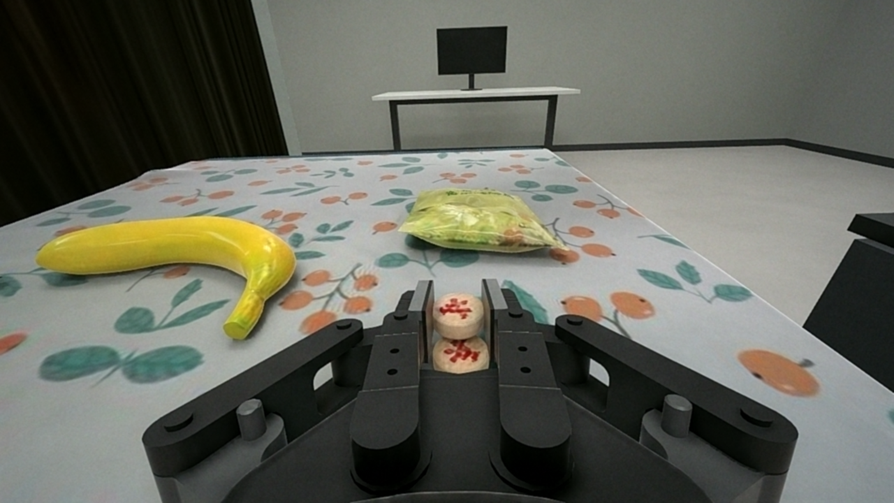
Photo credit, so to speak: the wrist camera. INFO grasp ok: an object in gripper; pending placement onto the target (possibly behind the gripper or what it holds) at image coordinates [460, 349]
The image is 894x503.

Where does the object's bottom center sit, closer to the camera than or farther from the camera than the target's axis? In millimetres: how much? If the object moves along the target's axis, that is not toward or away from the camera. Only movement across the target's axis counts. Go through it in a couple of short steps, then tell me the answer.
Bottom at x=458, y=323, target at x=460, y=349
Gap along the axis ≈ 2.6 mm
Pushed straight on, it lands at x=458, y=327
Its miss has a component of 22.2 px farther from the camera
Scale that way ≈ 1.52 px/mm
Offset = 22.2 / 1.52 = 14.6 mm
Answer: Farther, 14.6 mm
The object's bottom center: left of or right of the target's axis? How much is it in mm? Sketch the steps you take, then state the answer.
Bottom at x=458, y=323, target at x=460, y=349
Gap along the axis ≈ 2.6 mm
Pushed straight on, it lands at x=458, y=327
Its miss has a component of 1.8 px left
Scale that way ≈ 2.18 px/mm
Offset = 1.8 / 2.18 = 0.8 mm
Answer: Left, 0.8 mm
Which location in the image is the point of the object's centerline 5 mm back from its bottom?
x=458, y=314
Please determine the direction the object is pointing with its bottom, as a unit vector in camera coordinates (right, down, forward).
[0.04, 0.89, 0.46]
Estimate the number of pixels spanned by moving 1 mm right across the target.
2.3
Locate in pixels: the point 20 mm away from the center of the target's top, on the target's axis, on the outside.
x=460, y=313
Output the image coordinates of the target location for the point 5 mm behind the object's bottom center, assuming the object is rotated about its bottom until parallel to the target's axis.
x=458, y=314
